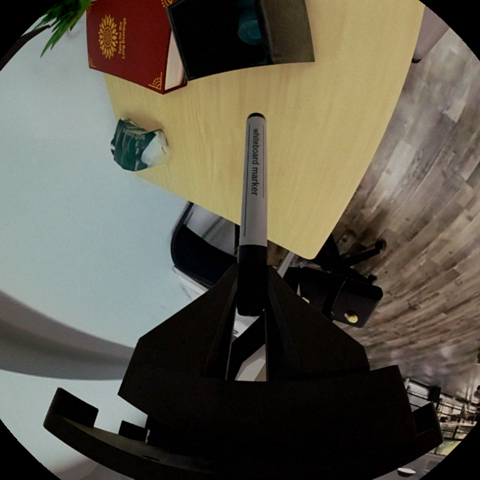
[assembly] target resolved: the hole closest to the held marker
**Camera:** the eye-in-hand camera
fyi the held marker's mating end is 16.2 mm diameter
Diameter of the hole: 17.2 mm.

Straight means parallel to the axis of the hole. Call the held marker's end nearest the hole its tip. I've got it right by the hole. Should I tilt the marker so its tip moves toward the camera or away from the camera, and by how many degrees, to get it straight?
Tip toward the camera, 14°
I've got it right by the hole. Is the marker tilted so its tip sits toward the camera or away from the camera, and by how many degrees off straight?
Tip away from the camera, 14°
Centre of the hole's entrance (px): (255, 33)
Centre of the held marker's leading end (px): (256, 118)
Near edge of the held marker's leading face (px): (256, 111)
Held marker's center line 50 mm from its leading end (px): (255, 168)
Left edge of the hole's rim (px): (247, 33)
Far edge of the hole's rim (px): (256, 38)
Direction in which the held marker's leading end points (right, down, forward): [0.05, -0.97, 0.23]
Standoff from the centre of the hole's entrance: 122 mm
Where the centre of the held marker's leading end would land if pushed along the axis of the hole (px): (256, 35)
